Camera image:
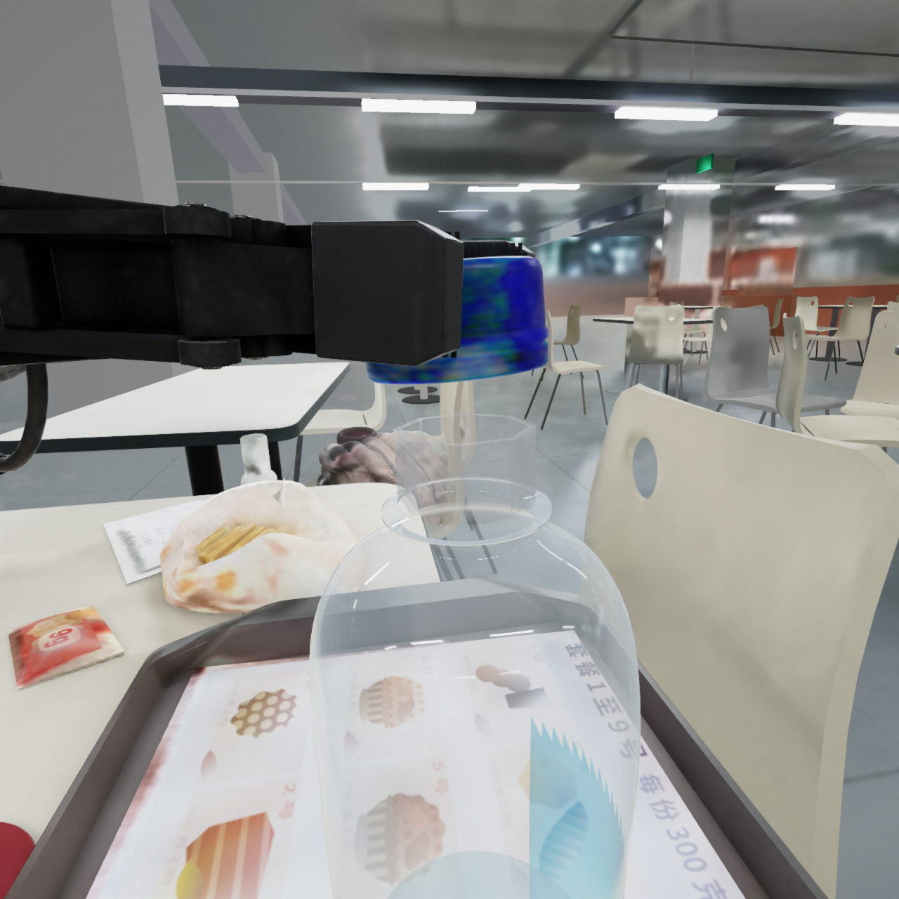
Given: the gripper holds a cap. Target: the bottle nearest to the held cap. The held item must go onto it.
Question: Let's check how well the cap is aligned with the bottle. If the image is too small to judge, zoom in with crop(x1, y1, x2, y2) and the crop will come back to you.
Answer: crop(300, 240, 600, 540)
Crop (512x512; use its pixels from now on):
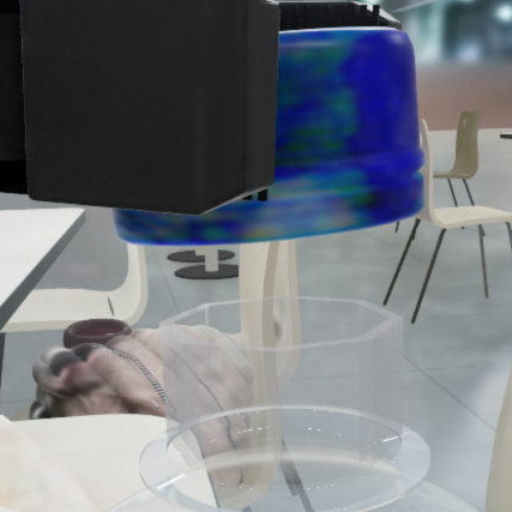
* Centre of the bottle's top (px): [280, 319]
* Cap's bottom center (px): [269, 221]
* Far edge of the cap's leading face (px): [269, 206]
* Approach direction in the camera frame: [0.04, 0.96, 0.27]
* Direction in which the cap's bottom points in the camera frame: [0.09, 0.96, 0.26]
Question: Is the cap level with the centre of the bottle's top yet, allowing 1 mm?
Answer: No
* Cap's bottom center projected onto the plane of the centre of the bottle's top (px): [272, 325]
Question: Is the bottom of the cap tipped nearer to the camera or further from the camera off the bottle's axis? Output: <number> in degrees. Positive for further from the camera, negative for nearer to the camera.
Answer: 0
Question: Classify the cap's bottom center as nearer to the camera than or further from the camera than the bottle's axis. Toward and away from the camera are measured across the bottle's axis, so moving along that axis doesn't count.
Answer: Nearer
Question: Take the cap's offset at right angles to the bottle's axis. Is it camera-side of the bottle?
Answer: Yes.
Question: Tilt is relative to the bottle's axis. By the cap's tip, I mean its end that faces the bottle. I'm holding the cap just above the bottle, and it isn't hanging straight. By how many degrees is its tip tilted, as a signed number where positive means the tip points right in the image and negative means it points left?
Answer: 3°
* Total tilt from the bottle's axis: 3 deg
